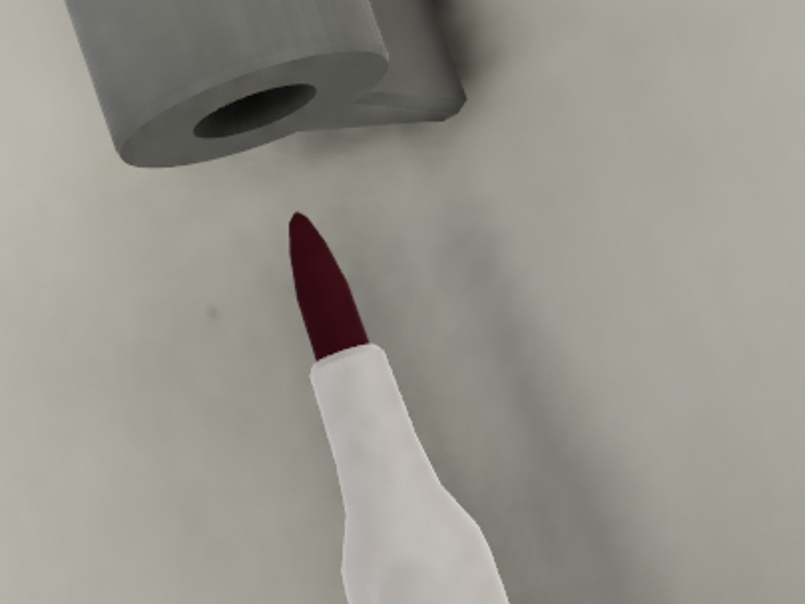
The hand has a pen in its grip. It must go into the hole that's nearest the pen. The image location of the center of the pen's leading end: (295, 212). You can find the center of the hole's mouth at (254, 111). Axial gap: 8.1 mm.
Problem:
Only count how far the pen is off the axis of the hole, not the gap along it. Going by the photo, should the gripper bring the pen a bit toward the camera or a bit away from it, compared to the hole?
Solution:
A bit away from the camera, 5 mm.

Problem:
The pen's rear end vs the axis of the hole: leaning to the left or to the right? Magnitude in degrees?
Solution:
1° left

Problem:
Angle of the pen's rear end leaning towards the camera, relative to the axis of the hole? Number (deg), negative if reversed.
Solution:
0

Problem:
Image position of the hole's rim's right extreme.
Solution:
(316, 89)

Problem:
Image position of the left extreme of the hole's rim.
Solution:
(192, 133)

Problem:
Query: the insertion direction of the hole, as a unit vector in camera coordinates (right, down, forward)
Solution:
[-0.32, -0.94, 0.13]

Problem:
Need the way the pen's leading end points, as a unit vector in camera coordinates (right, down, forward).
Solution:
[-0.31, -0.94, 0.14]

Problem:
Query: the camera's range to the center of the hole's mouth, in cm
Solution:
14.4 cm

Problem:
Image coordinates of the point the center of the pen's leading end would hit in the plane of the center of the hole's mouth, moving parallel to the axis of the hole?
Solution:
(251, 88)

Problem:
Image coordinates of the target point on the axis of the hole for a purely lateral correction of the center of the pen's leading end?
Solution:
(296, 231)
